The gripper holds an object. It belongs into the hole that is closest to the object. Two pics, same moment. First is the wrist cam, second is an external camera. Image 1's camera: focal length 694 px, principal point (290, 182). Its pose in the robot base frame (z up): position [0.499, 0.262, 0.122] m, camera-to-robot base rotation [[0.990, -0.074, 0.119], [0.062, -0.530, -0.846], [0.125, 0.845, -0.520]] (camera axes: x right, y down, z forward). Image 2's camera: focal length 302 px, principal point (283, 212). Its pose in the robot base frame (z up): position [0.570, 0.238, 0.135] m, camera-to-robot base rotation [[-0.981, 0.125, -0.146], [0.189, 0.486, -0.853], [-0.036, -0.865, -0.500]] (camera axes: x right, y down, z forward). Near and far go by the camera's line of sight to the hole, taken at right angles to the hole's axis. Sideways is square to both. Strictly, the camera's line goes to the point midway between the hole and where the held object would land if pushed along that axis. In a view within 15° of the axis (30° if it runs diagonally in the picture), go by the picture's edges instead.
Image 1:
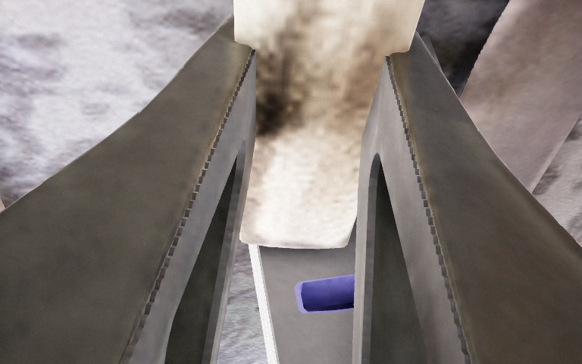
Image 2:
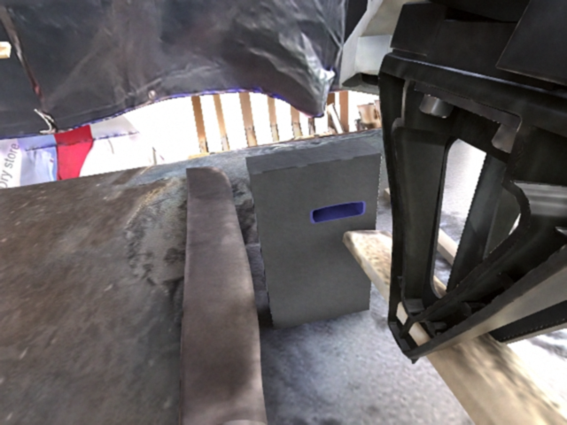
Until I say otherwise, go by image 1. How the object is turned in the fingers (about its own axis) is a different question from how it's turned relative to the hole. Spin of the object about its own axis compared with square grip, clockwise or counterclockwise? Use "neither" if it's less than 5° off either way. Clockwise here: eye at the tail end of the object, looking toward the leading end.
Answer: neither
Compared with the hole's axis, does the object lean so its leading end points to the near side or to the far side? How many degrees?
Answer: Far side, 4°
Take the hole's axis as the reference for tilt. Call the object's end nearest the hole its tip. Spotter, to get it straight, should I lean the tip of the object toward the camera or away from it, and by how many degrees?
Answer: Toward the camera, 4°
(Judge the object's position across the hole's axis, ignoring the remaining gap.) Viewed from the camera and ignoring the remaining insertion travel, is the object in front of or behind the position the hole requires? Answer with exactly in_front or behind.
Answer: behind
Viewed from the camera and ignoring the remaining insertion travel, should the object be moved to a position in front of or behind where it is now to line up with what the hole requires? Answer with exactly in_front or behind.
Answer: in_front
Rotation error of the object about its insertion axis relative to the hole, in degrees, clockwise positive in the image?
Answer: +12
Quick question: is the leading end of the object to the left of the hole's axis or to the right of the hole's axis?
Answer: Left
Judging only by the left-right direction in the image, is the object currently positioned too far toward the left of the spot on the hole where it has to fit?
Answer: Yes
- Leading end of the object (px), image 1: (293, 234)
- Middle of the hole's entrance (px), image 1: (356, 291)
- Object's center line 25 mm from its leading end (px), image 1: (302, 175)
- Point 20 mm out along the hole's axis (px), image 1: (373, 246)
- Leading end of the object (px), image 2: (365, 236)
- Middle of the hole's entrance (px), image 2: (338, 211)
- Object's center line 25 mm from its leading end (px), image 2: (395, 269)
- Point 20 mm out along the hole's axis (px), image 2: (356, 237)
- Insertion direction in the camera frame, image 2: [-0.18, -0.49, 0.85]
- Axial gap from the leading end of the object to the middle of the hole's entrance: 5 mm
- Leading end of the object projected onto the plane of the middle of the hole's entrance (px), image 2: (361, 230)
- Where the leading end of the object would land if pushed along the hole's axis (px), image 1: (292, 245)
